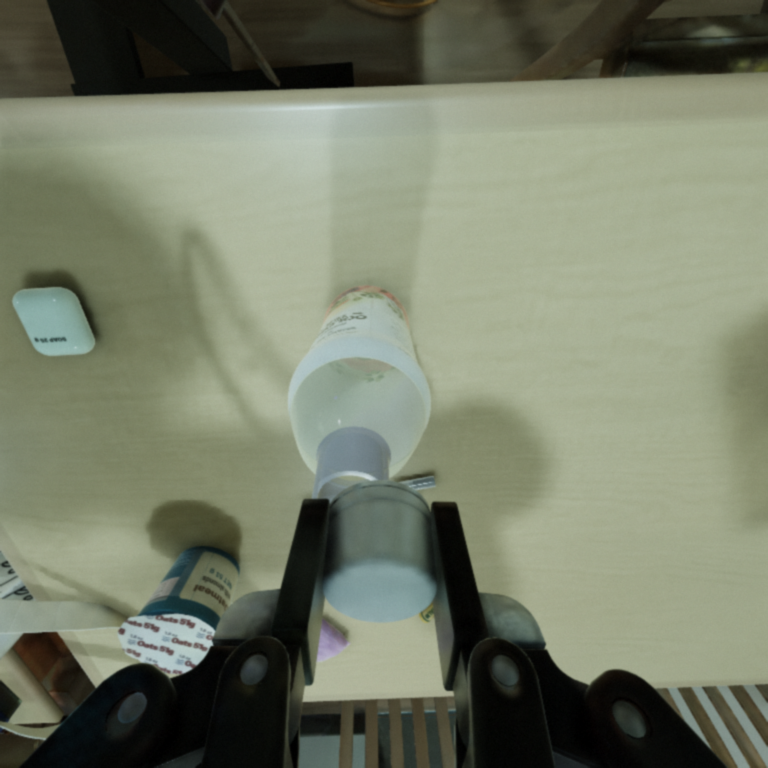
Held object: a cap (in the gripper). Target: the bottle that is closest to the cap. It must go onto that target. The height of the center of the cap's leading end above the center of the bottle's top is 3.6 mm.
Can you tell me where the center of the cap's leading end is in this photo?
(378, 515)

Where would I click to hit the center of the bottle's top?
(351, 502)

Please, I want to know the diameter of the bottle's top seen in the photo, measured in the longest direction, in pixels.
79 px

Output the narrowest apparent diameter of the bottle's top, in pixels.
60 px

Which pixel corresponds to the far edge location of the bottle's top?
(350, 531)

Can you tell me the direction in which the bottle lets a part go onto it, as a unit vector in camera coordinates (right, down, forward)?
[-0.02, -0.43, 0.90]

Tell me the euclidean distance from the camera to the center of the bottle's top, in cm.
11.9 cm

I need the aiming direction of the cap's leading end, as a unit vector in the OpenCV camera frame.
[0.00, -0.52, 0.85]

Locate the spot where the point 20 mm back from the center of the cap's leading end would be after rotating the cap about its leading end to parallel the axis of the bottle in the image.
(379, 574)

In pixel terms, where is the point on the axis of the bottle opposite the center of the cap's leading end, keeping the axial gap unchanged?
(350, 511)

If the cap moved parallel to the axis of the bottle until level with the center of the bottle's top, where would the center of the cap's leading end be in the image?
(378, 506)

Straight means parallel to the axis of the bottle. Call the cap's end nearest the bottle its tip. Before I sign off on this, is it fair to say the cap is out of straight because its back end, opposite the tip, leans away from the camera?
Yes

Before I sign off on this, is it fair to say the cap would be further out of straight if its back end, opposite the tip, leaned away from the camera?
Yes

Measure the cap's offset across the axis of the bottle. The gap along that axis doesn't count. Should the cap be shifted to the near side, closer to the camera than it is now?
Yes

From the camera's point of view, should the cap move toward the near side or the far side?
Toward the near side.

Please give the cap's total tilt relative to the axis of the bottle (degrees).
6 degrees
